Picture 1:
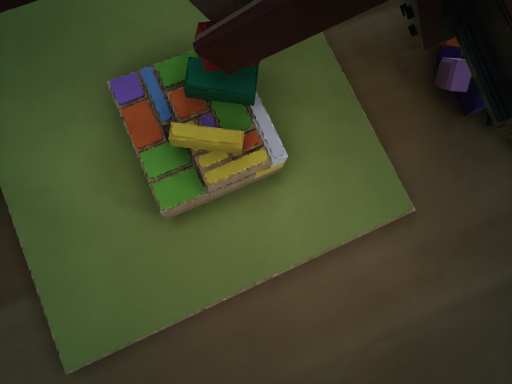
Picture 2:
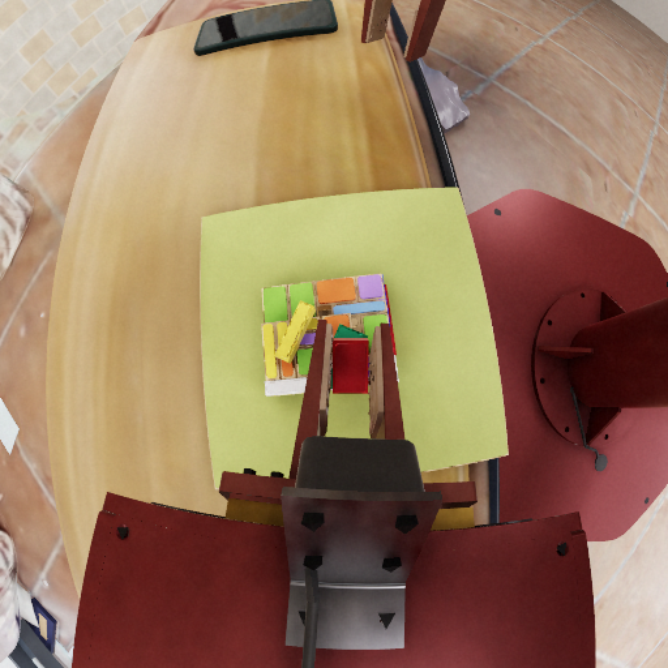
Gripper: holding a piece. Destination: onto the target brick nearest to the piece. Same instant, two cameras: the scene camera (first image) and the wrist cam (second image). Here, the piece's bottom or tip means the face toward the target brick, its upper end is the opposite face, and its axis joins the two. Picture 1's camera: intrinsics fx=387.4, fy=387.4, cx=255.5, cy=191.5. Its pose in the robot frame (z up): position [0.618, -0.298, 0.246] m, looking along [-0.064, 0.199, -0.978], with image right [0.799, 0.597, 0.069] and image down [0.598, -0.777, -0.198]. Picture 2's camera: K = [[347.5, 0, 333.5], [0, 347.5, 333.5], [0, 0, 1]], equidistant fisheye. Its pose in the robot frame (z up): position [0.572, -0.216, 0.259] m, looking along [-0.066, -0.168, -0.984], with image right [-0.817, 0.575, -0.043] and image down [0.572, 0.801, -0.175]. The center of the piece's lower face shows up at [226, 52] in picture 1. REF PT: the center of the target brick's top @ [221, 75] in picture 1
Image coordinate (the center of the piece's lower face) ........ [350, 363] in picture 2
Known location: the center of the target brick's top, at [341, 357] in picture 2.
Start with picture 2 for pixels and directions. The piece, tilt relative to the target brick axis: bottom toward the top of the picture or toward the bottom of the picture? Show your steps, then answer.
Bottom at [350, 363]
10 mm back along its center line: [350, 367]
If it were straight, that would be at [350, 361]
The difference has a component of 6.1 px toward the bottom of the picture
At about 2.28 px/mm, that's 6.1 / 2.28 = 2.7 mm
Its upper end leans asin(2.7 / 10) = 16° that way, so its bottom points toward the top of the picture
So: up

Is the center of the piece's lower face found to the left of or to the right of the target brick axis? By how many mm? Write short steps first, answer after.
Bottom at [350, 363], target brick at [341, 357]
Gap along the axis ≈ 9.8 mm
Pushed straight on, it lands at [350, 365]
Its miss has a component of 8.8 px right
Scale that way ≈ 2.03 px/mm
Offset = 8.8 / 2.03 = 4.3 mm
So: 4.3 mm right

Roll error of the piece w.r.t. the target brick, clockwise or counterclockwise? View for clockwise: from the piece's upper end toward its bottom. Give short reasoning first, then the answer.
Across its bottom, its midline runs from [333, 363] to [367, 363]
Matched to the target brick, that would run from [334, 357] to [365, 370]
So it's rolled about 24° counterclockwise
So: counterclockwise

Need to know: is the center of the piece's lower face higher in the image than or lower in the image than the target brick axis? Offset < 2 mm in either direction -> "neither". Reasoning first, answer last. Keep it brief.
Bottom at [350, 363], target brick at [341, 357]
Gap along the axis ≈ 9.8 mm
Pushed straight on, it lands at [350, 365]
Its miss has a component of 7.7 px toward the bottom of the picture
Scale that way ≈ 2.01 px/mm
Offset = 7.7 / 2.01 = 3.8 mm
So: lower
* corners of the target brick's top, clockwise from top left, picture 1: [189, 56], [256, 65], [253, 93], [185, 85]
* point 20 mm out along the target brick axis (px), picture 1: [220, 49]
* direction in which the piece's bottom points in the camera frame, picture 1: [-0.32, 0.28, 0.91]
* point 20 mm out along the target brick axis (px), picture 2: [340, 353]
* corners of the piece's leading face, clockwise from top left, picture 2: [333, 338], [367, 338], [366, 388], [333, 388]
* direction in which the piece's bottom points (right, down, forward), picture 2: [0.03, -0.09, 1.00]
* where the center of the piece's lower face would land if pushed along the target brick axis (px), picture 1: [226, 64]

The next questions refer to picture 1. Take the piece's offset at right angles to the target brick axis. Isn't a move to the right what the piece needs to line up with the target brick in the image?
No

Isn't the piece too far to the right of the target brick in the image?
Yes
